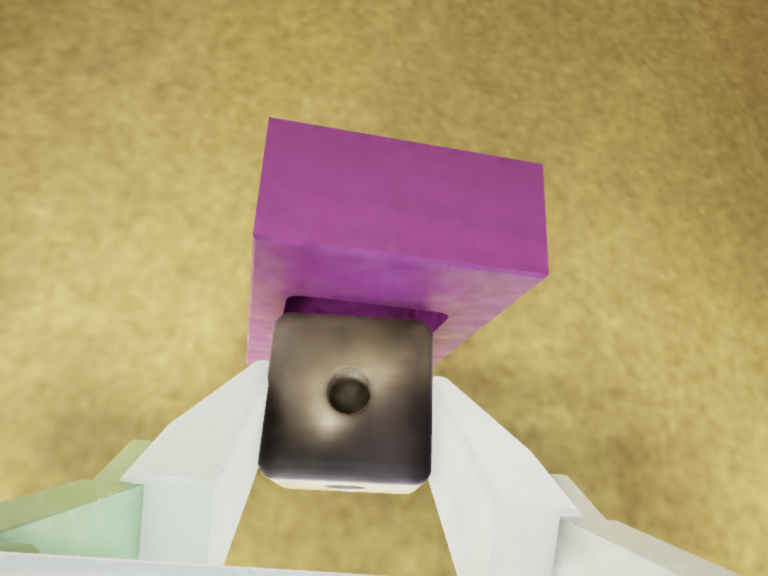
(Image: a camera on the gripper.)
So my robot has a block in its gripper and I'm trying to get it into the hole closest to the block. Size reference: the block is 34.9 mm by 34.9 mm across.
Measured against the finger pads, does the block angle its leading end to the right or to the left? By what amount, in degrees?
Left, 1.4 degrees
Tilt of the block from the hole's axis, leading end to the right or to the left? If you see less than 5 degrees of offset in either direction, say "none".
none
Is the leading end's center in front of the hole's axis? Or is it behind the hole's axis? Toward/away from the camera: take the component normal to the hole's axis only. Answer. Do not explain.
In front
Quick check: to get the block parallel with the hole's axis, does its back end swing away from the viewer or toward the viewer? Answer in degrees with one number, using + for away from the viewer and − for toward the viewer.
0.7
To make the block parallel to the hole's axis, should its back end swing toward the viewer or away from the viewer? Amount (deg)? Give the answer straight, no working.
Away, 0.7 degrees
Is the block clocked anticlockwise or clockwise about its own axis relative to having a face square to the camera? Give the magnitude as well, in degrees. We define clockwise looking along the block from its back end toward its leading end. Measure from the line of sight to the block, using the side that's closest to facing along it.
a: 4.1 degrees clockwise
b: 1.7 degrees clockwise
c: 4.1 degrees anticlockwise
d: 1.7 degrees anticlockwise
d
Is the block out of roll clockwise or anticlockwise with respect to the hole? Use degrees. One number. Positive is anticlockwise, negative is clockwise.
10.7
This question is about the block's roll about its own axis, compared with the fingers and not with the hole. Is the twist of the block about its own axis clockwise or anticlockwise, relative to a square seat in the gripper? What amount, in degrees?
Anticlockwise, 3.9 degrees
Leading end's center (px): (355, 335)
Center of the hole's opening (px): (357, 328)
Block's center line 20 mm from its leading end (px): (349, 419)
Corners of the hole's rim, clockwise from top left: (287, 294), (452, 313), (410, 354), (277, 340)
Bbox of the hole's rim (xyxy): [277, 294, 452, 354]
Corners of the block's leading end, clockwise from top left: (275, 307), (432, 316), (418, 357), (292, 351)
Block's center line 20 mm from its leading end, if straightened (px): (349, 419)
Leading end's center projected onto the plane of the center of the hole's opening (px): (355, 325)
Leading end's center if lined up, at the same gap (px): (356, 337)
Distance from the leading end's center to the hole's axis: 1.9 mm
